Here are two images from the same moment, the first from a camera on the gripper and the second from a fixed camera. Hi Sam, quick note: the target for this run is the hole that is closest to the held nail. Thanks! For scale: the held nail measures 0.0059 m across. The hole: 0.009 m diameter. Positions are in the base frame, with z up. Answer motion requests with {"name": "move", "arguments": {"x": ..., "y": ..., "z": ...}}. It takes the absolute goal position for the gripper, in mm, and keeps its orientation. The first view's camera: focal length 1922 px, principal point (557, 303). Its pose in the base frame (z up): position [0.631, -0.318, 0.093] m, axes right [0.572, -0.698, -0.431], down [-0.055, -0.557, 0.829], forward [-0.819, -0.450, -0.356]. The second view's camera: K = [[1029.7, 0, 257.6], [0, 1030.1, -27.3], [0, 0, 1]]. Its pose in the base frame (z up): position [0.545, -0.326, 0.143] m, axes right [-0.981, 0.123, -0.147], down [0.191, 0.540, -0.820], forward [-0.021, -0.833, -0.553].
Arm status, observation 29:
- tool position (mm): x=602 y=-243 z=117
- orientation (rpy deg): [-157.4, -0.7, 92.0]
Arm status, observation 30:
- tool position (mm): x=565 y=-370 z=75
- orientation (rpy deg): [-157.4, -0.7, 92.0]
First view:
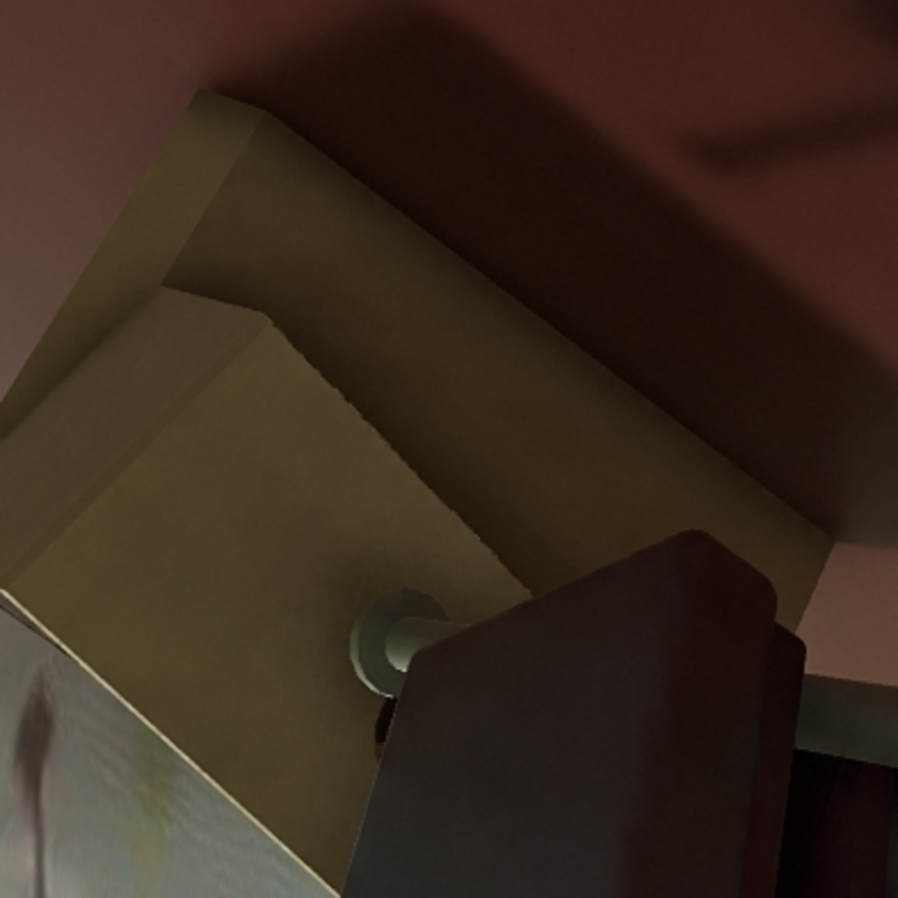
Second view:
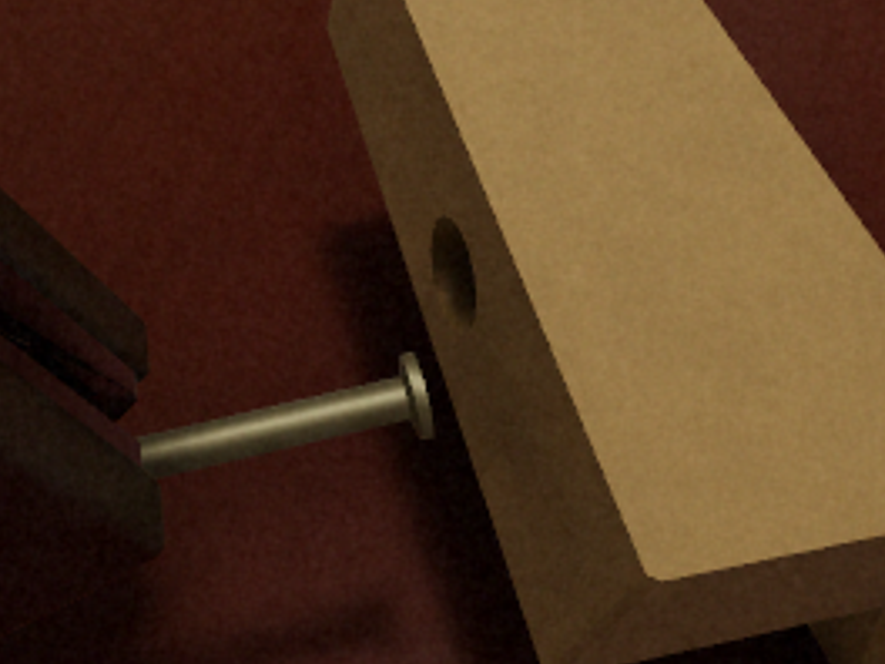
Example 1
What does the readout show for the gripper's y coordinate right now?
-370
